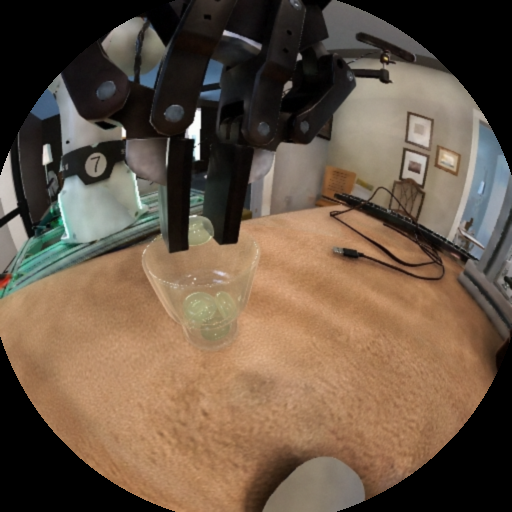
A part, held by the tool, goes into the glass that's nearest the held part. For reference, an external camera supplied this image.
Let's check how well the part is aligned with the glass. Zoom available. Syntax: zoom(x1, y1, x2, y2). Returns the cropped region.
zoom(90, 110, 290, 310)
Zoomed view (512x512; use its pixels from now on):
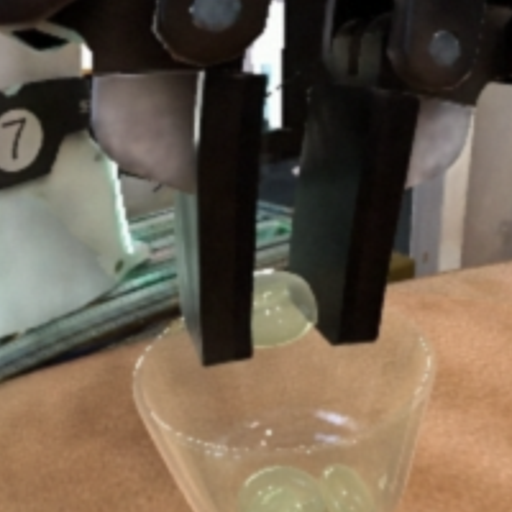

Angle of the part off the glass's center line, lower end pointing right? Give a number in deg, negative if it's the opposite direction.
-3

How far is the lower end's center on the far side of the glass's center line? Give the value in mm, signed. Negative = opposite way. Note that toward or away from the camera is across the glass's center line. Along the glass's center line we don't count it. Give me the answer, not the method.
+1

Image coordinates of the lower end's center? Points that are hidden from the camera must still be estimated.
[267, 326]

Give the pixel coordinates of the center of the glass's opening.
[282, 350]

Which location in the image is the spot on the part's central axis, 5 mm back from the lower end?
[266, 298]

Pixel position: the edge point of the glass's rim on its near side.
[295, 446]

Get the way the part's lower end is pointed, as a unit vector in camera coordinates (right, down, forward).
[-0.12, 0.84, 0.53]

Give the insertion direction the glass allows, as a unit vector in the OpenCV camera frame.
[-0.08, 0.84, 0.54]

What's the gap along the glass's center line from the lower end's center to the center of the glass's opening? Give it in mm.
4 mm

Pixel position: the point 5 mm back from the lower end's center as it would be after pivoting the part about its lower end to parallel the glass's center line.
[264, 298]

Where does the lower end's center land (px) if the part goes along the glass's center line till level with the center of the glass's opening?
[269, 348]
